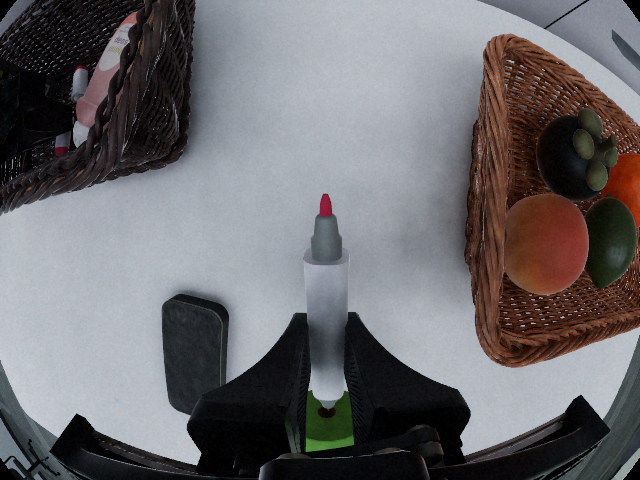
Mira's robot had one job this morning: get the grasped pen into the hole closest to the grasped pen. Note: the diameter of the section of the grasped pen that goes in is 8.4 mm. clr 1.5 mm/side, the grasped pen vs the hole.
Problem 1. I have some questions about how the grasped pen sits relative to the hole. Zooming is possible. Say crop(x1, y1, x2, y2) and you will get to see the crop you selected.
crop(290, 340, 390, 440)
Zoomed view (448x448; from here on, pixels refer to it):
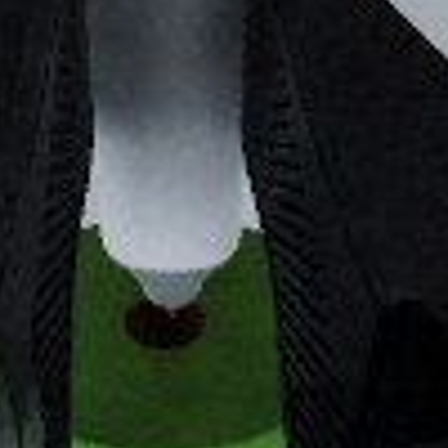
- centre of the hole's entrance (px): (165, 321)
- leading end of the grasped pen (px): (172, 315)
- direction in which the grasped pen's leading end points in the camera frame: [0.02, 0.93, 0.38]
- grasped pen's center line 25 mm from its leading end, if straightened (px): (173, 168)
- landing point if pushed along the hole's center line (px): (171, 341)

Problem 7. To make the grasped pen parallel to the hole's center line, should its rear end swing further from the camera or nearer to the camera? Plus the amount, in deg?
16.3 degrees further

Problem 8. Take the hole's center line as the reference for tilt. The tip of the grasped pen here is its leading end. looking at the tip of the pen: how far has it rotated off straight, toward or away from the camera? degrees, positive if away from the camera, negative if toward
+16.3°

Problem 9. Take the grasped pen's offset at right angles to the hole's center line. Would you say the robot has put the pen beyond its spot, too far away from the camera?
No

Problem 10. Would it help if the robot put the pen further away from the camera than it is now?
Yes
